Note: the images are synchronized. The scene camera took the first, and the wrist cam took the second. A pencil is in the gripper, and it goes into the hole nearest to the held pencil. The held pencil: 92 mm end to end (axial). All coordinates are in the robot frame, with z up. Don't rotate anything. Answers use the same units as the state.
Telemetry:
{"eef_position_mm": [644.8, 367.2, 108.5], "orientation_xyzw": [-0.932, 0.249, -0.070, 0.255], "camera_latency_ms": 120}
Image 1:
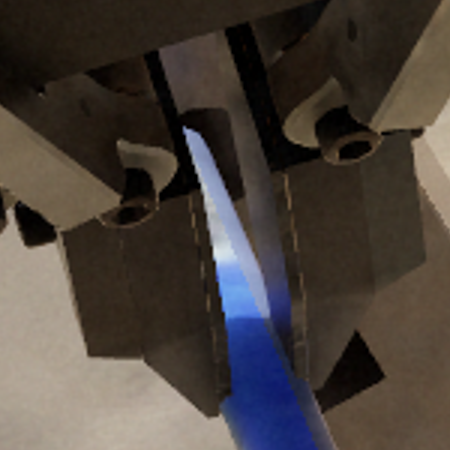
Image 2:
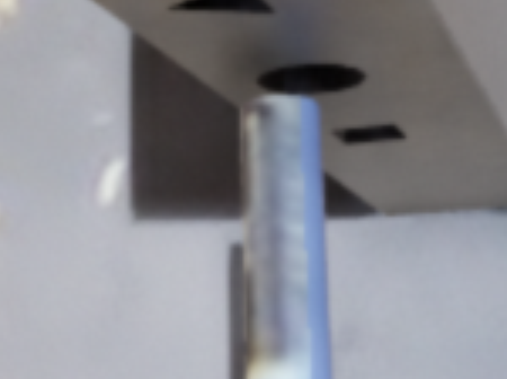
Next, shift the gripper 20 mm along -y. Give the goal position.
[644.8, 347.2, 108.5]
